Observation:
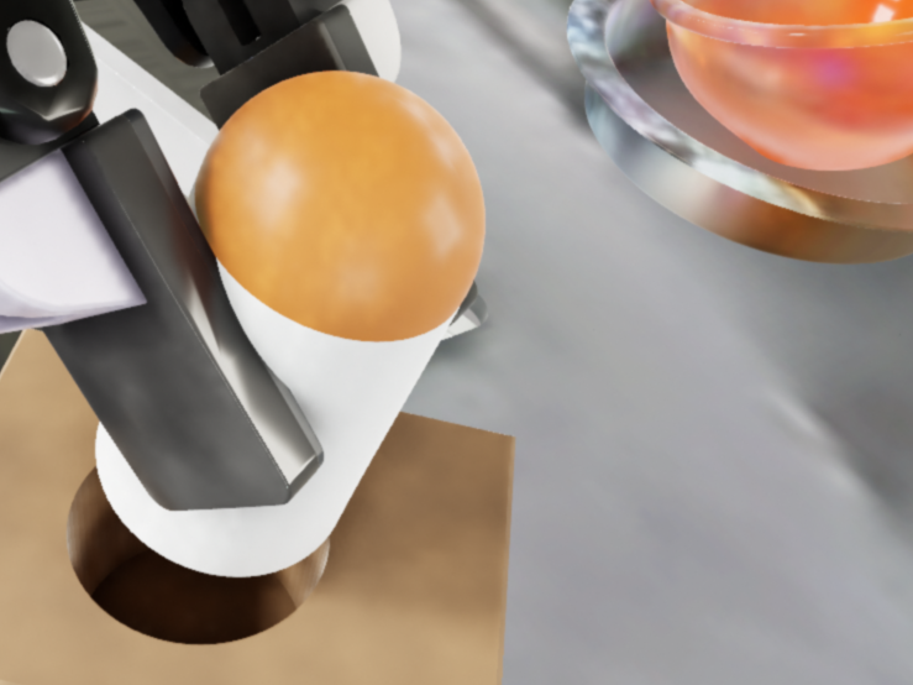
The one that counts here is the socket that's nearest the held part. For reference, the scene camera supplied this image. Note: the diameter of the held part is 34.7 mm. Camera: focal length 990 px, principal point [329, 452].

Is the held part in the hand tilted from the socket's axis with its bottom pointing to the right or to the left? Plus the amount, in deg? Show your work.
Bottom at [224, 462]
50 mm back along its center line: [351, 196]
If it were straight, that would be at [256, 147]
The difference has a component of 98.5 px to the right
At about 10.3 px/mm, that's 98.5 / 10.3 = 9.6 mm
Its top leans asin(9.6 / 50) = 11° that way, so its bottom points to the left
Answer: 11° left
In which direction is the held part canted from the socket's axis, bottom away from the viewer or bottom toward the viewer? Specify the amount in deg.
5° away
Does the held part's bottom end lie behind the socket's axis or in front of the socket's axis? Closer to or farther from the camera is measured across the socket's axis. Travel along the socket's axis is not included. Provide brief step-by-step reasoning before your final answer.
Bottom at [224, 462], socket at [200, 527]
Gap along the axis ≈ 7.8 mm
Pushed straight in, it lands at [220, 496]
Its miss has a component of 32.4 px away from the viewer
Scale that way ≈ 5.83 px/mm
Offset = 32.4 / 5.83 = 5.6 mm
Answer: Behind
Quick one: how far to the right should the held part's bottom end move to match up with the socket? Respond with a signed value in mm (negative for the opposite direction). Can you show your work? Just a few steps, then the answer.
Bottom at [224, 462], socket at [200, 527]
Gap along the axis ≈ 7.8 mm
Pushed straight in, it lands at [220, 496]
Its miss has a component of 16.9 px to the right
Scale that way ≈ 7.17 px/mm
Offset = 16.9 / 7.17 = 2.4 mm
Answer: -2.4
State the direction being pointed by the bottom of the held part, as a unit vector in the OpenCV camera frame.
[-0.33, 0.52, 0.79]
